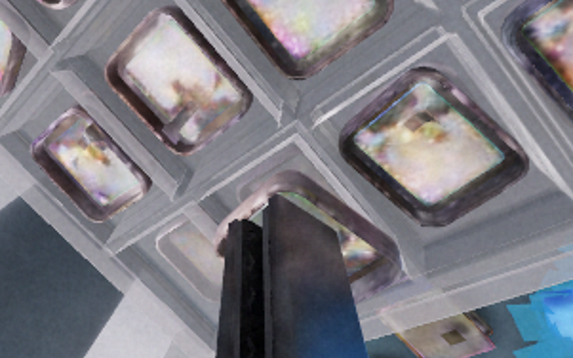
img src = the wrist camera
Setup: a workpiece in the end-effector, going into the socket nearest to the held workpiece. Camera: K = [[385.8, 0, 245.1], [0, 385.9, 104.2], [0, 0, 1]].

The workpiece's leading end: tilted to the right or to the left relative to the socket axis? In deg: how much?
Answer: Left, 4.6 deg

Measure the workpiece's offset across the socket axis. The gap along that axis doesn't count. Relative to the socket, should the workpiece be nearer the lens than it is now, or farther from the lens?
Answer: Farther

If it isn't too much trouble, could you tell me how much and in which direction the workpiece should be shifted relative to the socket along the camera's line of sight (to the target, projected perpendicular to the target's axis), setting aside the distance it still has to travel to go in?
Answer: 15.8 mm away from the camera

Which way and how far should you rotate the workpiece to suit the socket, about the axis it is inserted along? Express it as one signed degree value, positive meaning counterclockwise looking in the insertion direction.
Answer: -10.6°

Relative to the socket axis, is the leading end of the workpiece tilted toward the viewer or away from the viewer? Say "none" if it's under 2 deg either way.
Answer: Toward

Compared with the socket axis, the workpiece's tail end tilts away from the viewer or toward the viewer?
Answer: Away

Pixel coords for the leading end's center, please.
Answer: [305, 237]

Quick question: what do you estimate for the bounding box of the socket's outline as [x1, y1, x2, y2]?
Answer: [191, 140, 413, 322]

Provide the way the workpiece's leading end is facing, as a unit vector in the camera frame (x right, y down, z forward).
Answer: [0.19, -0.48, 0.86]

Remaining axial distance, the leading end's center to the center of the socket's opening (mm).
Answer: 14.0 mm

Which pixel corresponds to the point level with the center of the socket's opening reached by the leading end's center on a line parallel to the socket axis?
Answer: [310, 208]
